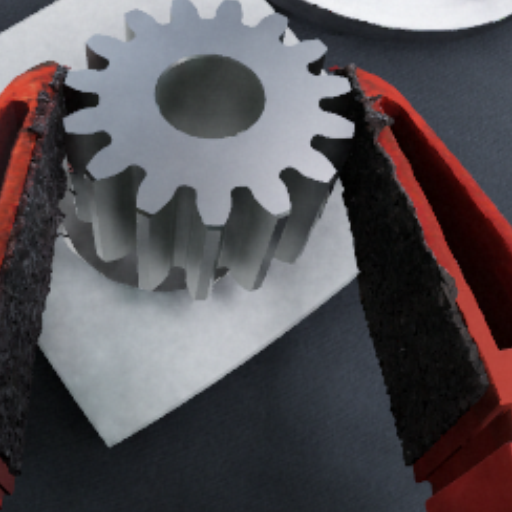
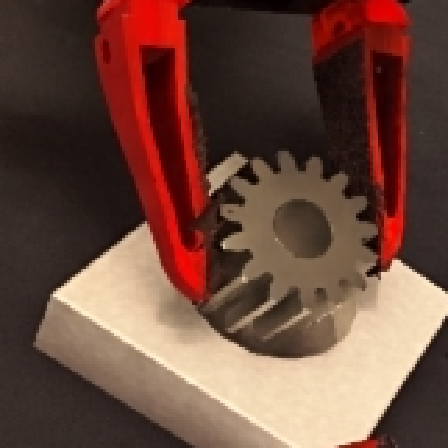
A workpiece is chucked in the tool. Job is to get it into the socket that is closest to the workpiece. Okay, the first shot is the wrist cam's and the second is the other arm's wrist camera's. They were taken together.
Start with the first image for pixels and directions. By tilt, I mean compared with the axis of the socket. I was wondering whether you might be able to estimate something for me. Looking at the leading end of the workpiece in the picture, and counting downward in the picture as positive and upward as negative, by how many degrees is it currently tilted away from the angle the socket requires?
+20.0°
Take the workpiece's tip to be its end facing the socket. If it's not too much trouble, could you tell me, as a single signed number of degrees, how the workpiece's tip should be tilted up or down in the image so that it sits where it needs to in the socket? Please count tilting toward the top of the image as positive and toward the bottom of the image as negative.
+20.0°
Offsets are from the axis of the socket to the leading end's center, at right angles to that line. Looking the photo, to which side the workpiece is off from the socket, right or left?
Right
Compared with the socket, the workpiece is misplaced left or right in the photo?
Right
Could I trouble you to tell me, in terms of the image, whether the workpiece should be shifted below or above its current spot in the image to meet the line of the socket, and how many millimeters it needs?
Above, 5 mm
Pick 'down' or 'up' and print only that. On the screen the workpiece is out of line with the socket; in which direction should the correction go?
up
